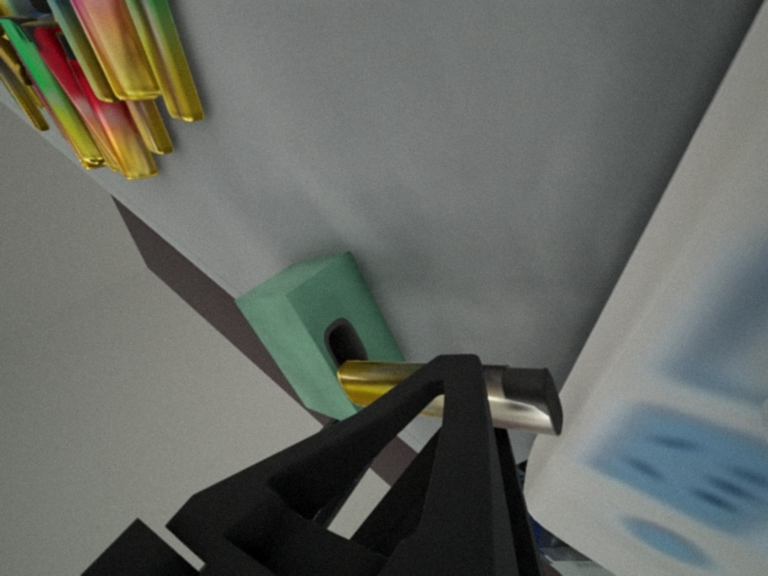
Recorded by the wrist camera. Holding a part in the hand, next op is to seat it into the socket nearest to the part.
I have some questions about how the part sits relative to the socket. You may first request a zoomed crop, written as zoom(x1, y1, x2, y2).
zoom(240, 310, 430, 500)
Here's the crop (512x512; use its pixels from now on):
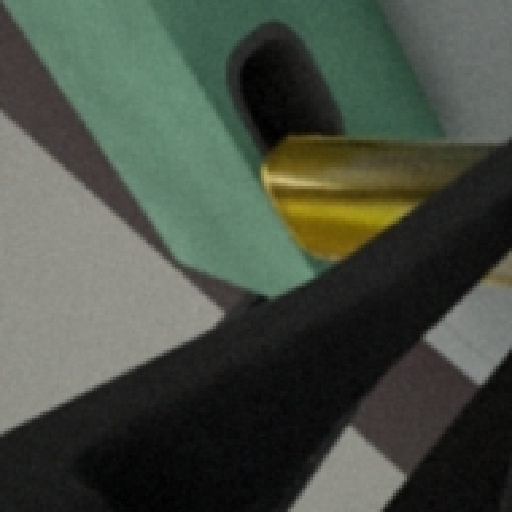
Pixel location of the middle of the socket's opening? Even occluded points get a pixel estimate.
(289, 108)
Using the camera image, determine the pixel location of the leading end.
(296, 196)
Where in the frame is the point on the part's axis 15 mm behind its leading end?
(364, 202)
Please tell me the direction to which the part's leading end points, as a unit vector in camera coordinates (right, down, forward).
[-0.75, 0.13, 0.64]
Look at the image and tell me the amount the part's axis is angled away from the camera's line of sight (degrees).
43
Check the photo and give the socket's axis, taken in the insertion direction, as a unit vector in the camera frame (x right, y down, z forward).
[-0.70, 0.06, 0.71]
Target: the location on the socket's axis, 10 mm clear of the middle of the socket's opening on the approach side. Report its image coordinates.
(327, 113)
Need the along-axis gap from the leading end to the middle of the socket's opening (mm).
6.8
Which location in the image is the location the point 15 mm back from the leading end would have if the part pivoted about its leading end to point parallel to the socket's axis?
(359, 211)
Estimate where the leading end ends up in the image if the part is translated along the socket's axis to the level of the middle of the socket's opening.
(270, 190)
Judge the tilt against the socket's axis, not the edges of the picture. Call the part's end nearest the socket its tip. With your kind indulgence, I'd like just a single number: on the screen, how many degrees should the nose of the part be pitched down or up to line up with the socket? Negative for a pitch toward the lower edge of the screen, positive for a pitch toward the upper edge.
+5°
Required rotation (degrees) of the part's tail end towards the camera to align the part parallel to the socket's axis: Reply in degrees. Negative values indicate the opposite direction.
4
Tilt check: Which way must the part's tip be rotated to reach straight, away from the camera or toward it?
The tip must be rotated 4° away from the camera.
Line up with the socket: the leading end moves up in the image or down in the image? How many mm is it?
13.8 mm up
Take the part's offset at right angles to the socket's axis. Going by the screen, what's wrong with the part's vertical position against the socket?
It's low
